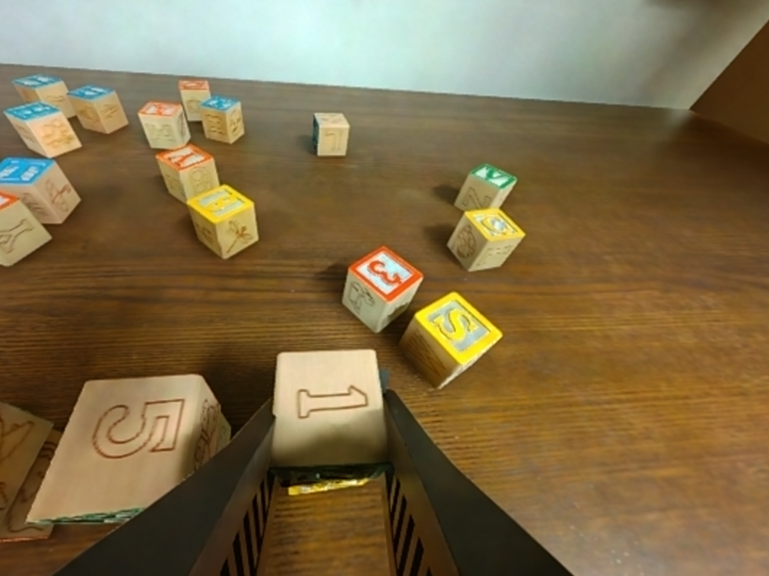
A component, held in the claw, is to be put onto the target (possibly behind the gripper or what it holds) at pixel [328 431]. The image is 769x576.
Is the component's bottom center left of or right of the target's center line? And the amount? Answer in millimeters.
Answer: 0 mm
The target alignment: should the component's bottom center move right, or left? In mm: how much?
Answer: 0 mm
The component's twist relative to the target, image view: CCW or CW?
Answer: CW
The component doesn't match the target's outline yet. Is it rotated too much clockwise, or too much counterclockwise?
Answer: It's rotated too much clockwise.
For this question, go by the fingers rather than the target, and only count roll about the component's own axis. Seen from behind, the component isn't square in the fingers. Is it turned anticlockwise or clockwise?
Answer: anticlockwise
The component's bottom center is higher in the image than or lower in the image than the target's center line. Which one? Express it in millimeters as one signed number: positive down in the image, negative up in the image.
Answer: 0
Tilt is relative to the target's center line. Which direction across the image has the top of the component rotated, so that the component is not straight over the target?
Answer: Left
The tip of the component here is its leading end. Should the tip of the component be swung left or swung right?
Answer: It should be swung left.
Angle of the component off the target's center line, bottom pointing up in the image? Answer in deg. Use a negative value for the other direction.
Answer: +0.3
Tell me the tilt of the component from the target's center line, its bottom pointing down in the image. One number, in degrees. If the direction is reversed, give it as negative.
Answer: -0.3
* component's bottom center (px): x=329, y=429
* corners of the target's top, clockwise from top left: x=284, y=393, x=361, y=385, x=379, y=474, x=288, y=488
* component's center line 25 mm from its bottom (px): x=328, y=406
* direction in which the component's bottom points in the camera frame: [0.01, 0.63, 0.78]
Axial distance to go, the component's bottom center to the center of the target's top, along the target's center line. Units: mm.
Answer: Can't tell exactly when looking along the axis: roughly 0 to 8 mm. A side view would settle it.
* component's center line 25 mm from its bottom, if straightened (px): x=337, y=406
